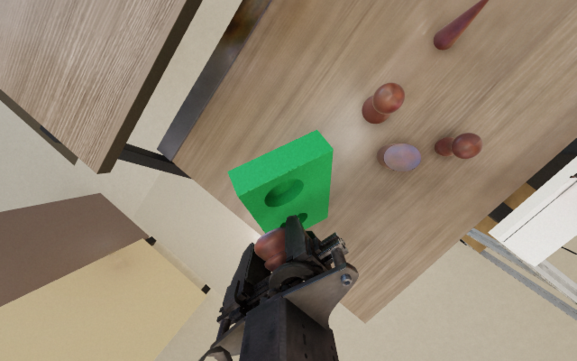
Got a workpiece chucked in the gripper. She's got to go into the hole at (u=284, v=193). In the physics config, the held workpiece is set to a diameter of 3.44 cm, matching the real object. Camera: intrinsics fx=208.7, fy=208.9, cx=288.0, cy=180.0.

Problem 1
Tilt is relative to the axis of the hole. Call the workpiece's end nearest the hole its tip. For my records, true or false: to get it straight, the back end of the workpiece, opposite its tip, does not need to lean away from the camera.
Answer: True
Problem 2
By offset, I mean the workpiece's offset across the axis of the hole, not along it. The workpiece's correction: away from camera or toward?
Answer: Toward the camera.
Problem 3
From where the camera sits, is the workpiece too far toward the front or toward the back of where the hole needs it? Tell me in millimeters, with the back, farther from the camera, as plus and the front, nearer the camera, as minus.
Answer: +8.6 mm
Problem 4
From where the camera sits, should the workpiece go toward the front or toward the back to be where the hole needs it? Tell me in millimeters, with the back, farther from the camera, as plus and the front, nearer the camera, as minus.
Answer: -8.6 mm
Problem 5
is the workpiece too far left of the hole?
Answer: yes
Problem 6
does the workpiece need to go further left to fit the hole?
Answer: no
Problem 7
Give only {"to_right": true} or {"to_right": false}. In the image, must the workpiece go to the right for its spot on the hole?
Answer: {"to_right": true}
